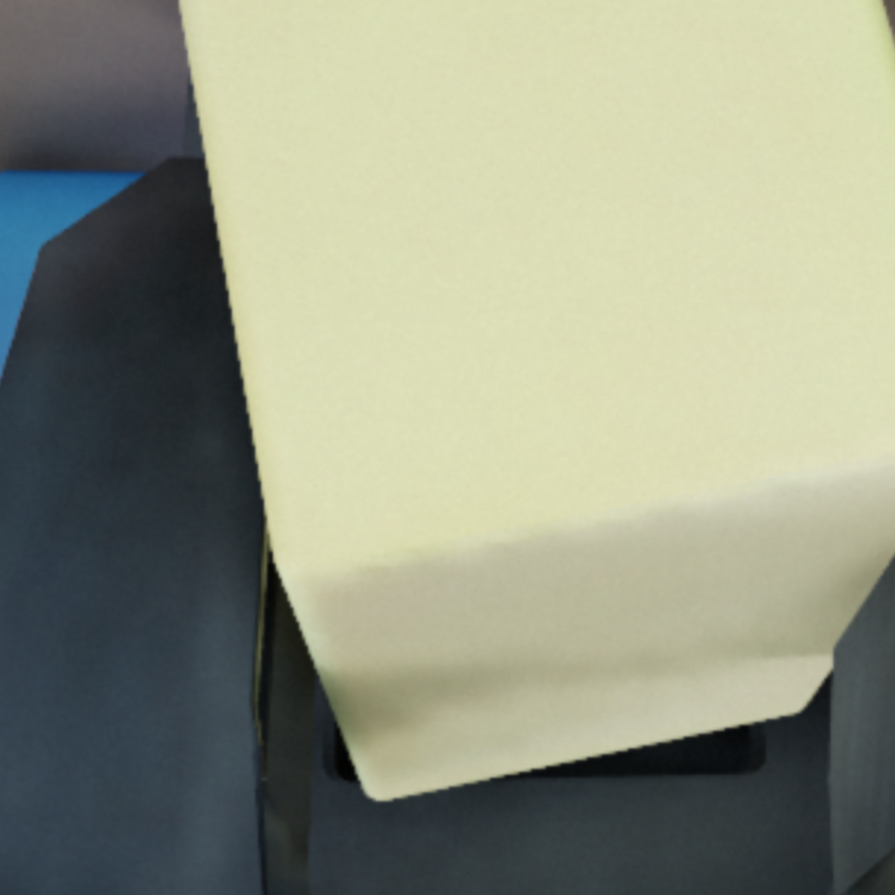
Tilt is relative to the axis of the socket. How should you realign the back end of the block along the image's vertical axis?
Tilt it down
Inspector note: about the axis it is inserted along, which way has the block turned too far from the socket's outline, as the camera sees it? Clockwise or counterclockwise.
counterclockwise
